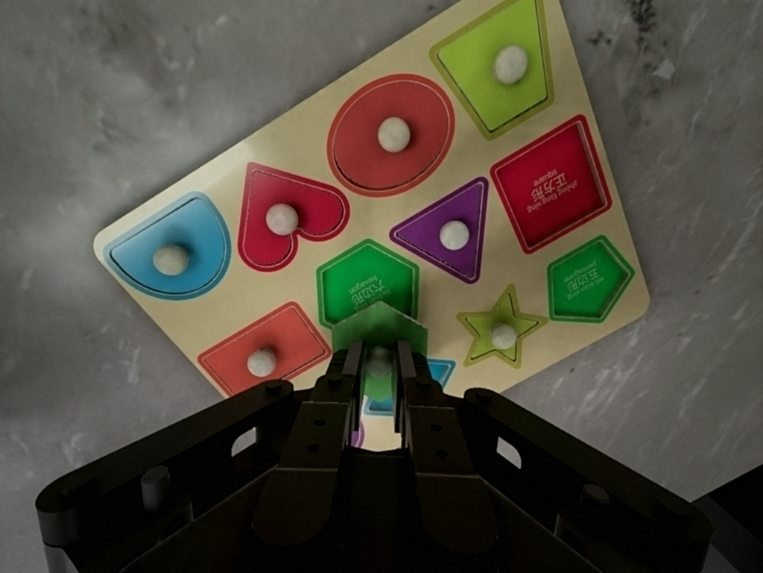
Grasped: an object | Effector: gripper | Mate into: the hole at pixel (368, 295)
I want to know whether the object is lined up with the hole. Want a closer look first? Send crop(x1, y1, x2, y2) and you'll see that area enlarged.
crop(280, 200, 540, 460)
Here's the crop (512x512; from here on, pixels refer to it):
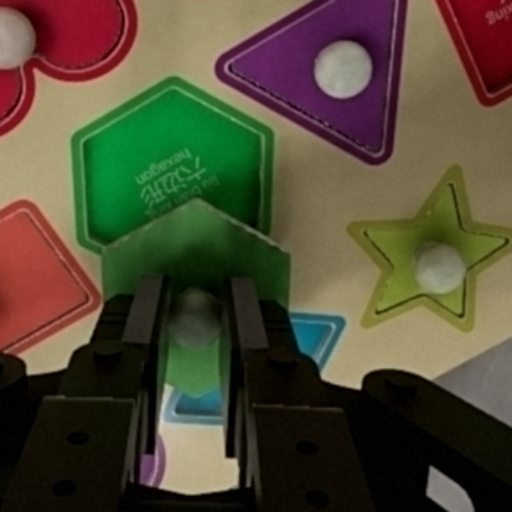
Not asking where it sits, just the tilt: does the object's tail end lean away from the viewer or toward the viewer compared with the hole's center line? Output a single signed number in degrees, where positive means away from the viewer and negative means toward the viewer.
-5
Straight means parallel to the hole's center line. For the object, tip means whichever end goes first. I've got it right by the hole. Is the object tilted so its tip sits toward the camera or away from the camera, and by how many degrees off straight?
Tip away from the camera, 5°
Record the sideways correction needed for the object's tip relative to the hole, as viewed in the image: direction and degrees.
Left, 6°
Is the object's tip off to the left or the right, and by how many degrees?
The right, 6°
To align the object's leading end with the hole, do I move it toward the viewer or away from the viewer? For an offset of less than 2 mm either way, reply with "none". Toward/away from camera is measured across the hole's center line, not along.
Toward
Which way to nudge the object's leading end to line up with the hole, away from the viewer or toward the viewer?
Toward
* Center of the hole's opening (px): (174, 187)
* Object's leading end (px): (195, 298)
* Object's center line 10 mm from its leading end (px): (195, 317)
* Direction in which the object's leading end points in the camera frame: [0.01, -0.26, 0.97]
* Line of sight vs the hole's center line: 20 degrees
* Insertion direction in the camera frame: [-0.10, -0.32, 0.94]
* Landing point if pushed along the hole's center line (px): (189, 264)
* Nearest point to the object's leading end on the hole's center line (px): (179, 215)
